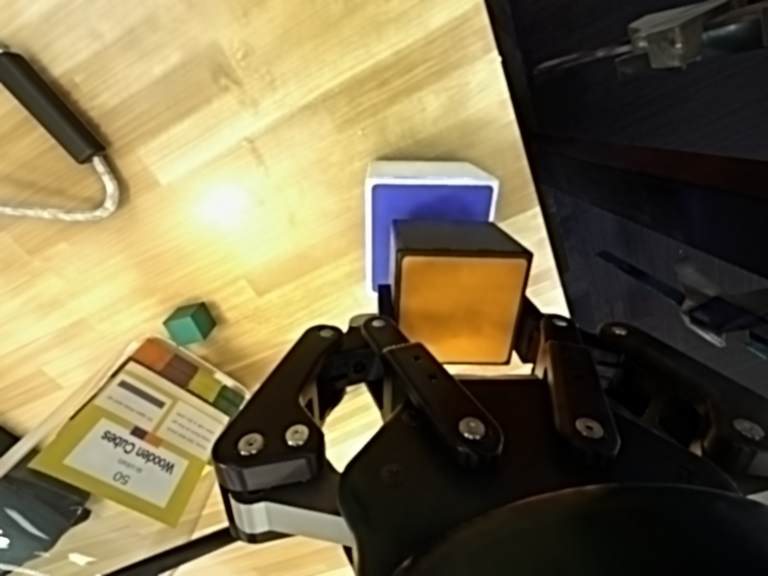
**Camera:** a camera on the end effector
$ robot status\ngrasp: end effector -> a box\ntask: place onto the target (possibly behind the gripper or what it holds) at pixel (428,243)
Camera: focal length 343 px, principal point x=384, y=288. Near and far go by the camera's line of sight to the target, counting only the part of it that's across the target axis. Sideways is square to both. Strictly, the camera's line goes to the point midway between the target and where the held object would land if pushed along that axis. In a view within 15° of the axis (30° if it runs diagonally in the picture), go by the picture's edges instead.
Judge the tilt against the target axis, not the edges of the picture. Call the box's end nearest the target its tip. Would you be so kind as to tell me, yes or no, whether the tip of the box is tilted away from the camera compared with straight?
Yes

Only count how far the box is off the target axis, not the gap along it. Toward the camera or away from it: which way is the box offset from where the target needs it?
Away

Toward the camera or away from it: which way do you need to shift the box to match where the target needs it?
Toward

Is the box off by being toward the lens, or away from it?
Away from the lens, 11.7 mm.
